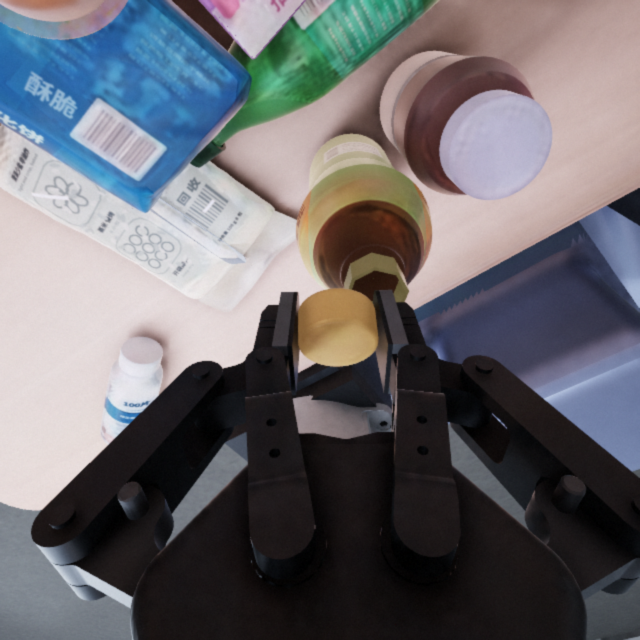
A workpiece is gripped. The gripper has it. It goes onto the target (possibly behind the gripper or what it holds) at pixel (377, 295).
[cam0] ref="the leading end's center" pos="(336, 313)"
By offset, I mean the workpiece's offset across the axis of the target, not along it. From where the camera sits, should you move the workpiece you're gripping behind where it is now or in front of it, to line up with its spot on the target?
In front
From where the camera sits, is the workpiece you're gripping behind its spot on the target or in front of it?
Behind
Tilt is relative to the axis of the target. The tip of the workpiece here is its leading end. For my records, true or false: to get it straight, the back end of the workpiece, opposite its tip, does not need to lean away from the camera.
True
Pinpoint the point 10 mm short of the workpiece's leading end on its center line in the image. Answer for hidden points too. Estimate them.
(337, 332)
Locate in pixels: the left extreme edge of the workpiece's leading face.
(298, 317)
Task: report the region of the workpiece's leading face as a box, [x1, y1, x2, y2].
[297, 286, 374, 336]
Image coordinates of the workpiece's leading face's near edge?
(331, 286)
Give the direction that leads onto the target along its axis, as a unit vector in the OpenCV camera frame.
[0.01, -0.57, 0.82]
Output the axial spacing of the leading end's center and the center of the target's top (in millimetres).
5
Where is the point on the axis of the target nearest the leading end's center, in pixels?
(378, 302)
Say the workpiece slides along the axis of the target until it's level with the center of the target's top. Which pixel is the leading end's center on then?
(336, 306)
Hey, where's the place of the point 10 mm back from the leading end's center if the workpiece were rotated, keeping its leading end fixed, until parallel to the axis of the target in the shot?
(337, 327)
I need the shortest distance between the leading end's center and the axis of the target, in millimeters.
17
